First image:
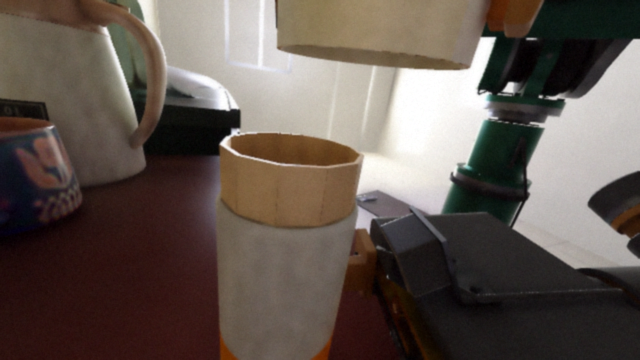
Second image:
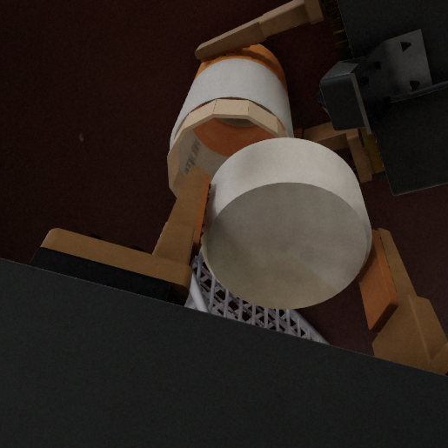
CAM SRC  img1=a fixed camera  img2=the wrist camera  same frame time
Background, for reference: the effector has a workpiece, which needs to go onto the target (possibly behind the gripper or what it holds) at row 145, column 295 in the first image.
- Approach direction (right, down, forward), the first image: [-0.13, 0.93, 0.35]
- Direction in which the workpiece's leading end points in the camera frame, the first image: [-0.10, 0.90, 0.42]
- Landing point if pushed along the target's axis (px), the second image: [282, 172]
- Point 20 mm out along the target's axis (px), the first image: [300, 83]
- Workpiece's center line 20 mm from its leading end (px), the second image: [286, 244]
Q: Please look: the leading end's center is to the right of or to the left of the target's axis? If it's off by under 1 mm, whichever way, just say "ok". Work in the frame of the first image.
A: Right
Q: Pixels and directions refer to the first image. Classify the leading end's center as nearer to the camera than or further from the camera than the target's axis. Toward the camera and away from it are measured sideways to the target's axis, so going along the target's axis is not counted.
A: Nearer
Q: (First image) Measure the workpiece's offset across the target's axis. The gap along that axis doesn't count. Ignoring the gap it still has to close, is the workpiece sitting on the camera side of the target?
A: Yes
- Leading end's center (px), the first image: [368, 60]
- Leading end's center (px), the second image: [284, 208]
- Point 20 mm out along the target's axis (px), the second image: [227, 198]
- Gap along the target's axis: 28.3 mm
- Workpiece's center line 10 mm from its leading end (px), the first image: [375, 18]
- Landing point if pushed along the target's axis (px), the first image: [350, 155]
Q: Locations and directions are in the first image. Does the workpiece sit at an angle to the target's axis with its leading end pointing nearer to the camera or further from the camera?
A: Further
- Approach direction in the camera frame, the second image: [-0.04, -0.50, 0.86]
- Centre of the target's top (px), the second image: [230, 173]
